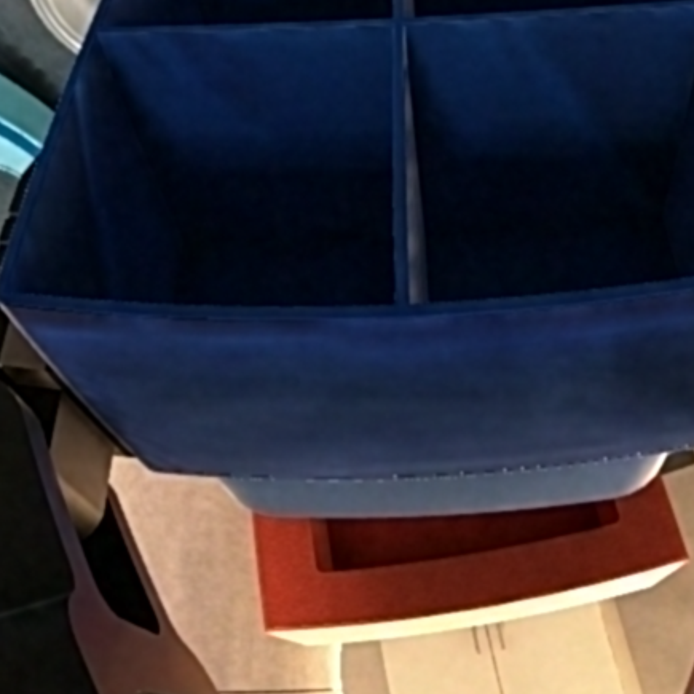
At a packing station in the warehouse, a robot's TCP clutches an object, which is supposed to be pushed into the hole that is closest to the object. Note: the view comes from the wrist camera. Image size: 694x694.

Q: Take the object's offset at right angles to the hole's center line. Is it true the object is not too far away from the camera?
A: Yes
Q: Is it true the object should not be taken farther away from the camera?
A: No
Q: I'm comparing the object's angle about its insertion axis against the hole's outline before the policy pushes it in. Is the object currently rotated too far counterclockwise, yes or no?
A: No.
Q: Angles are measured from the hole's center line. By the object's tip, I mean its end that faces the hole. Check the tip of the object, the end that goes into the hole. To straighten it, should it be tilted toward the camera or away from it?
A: Away from it
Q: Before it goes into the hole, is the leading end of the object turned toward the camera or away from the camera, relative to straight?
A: toward
